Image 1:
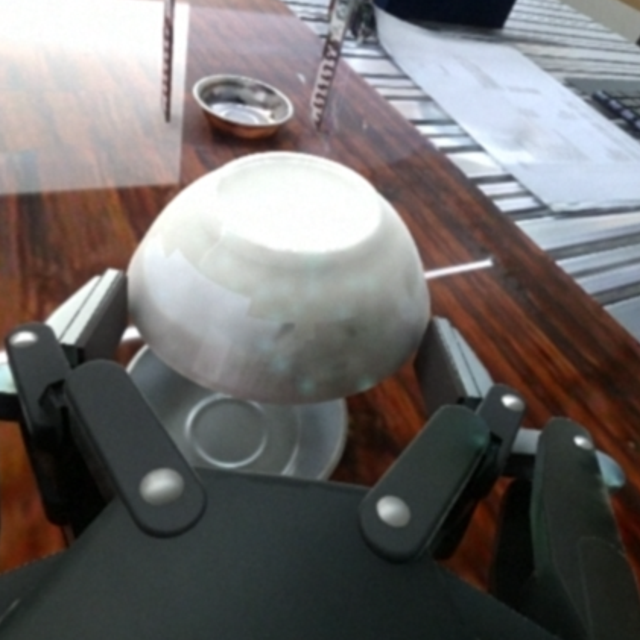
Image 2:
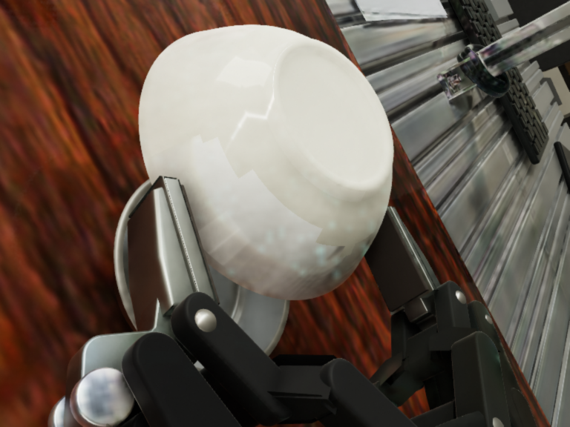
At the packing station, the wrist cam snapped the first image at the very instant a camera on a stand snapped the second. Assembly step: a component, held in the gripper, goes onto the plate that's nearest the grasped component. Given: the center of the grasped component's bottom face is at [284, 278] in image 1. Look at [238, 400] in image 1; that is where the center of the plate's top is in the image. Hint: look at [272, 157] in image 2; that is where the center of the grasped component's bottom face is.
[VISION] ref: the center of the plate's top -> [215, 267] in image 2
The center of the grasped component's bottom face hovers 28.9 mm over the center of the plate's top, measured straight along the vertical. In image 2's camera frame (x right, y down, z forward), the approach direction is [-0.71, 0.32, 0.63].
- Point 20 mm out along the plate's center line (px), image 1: [247, 365]
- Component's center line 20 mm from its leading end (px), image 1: [292, 231]
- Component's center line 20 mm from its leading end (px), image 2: [311, 130]
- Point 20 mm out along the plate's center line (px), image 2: [253, 251]
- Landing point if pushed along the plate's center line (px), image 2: [220, 187]
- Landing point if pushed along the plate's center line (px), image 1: [269, 332]
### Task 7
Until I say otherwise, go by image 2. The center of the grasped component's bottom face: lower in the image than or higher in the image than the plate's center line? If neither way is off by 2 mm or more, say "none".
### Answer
Higher
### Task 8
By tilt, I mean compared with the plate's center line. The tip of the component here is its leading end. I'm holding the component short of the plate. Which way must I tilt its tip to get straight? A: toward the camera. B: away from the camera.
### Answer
A
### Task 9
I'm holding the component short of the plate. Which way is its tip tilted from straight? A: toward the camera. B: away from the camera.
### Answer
B
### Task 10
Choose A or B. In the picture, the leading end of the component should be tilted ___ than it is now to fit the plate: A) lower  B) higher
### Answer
B
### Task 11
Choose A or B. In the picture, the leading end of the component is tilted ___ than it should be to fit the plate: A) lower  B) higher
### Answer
A
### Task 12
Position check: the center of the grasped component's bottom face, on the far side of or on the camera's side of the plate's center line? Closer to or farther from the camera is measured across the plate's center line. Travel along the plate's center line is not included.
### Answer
Far side
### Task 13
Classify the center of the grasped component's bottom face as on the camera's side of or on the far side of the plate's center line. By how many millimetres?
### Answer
19.8 mm to the far side
